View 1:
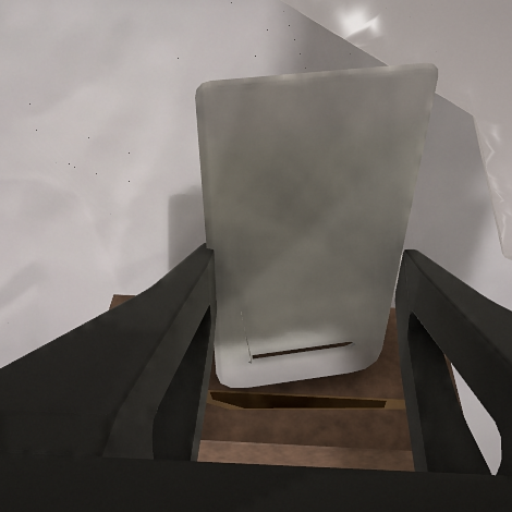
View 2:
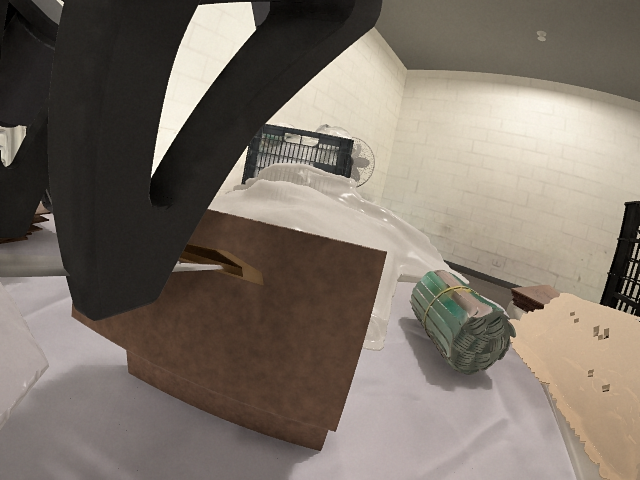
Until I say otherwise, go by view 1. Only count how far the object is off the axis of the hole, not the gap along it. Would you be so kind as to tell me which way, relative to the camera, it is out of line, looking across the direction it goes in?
Away from the camera

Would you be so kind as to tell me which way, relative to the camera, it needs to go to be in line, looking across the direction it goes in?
Toward the camera
